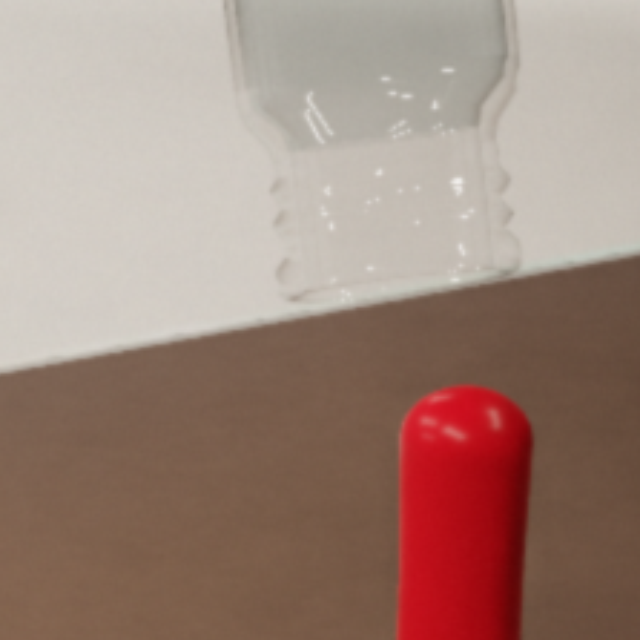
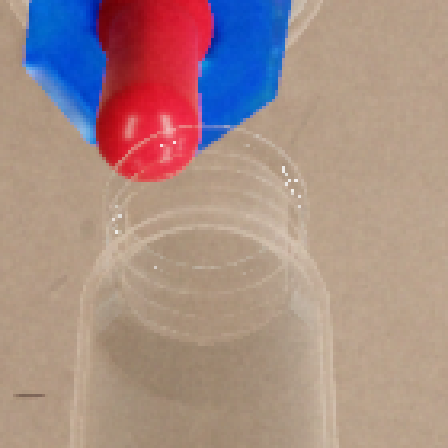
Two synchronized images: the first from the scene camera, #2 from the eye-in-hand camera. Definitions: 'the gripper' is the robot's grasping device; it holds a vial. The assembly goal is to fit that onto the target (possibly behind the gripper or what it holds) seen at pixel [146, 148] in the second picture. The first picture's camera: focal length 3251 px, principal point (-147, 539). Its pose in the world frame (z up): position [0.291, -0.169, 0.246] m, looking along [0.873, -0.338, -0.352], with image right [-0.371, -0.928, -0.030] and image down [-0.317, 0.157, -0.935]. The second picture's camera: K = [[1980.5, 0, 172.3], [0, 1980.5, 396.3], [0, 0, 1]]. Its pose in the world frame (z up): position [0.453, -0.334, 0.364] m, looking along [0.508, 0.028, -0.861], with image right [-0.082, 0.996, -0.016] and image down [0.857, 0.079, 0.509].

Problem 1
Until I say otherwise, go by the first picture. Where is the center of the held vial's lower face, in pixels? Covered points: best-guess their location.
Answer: (400, 286)

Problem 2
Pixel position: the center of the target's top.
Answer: (468, 390)

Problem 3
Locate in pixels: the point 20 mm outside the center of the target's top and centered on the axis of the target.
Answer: (475, 189)

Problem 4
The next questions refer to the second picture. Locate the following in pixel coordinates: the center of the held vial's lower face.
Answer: (205, 202)

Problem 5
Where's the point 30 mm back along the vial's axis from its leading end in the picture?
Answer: (204, 386)

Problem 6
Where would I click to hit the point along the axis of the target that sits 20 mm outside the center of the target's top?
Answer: (141, 221)

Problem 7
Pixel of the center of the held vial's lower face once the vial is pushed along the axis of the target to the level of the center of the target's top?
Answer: (206, 162)

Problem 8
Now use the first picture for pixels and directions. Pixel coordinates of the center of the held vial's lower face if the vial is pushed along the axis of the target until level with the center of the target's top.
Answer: (397, 397)

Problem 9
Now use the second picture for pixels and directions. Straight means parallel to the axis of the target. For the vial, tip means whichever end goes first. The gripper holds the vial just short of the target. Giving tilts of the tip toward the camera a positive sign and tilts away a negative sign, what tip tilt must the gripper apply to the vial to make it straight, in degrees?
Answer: -14°

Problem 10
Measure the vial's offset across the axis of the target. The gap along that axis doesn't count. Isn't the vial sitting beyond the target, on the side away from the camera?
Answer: Yes

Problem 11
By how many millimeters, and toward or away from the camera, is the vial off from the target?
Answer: 2 mm away from the camera.
